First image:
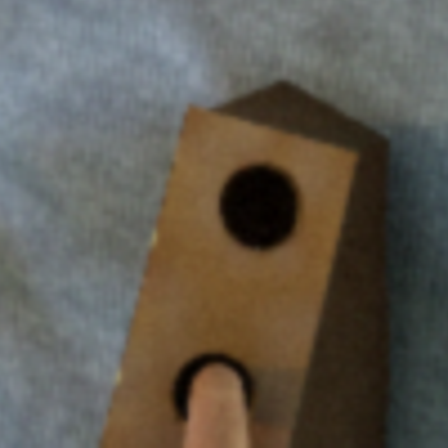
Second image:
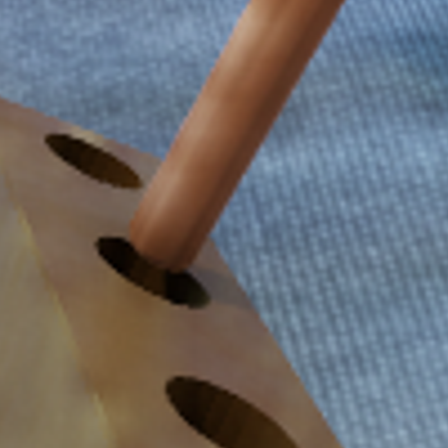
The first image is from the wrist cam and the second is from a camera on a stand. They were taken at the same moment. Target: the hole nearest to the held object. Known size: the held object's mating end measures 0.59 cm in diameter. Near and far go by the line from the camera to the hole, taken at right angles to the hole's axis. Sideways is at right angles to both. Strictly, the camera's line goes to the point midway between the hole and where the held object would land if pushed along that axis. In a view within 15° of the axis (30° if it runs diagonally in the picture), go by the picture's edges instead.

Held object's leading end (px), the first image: (217, 389)
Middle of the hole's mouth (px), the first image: (214, 398)
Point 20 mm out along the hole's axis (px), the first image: (215, 410)
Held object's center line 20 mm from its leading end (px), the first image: (217, 419)
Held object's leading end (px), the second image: (154, 256)
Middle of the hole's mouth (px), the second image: (152, 271)
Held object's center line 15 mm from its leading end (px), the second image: (239, 103)
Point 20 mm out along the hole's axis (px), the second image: (258, 54)
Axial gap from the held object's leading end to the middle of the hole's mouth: 0.09 cm
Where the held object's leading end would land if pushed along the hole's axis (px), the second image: (149, 265)
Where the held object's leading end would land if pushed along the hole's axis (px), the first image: (217, 389)

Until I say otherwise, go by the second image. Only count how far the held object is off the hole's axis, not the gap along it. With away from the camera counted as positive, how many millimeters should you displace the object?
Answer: -1.0 mm

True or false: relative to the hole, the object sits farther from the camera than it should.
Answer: True

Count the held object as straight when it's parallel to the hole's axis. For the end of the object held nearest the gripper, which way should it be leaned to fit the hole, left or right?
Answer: left

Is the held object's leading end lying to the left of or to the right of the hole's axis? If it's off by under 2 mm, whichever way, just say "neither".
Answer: neither

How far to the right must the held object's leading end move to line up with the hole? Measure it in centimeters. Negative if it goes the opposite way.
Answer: +0.04

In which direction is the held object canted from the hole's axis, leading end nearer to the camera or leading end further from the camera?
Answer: Further

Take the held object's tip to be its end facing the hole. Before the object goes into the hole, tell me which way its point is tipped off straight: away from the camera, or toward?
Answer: Away

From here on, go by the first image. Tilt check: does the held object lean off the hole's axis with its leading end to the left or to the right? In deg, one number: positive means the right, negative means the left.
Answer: +1
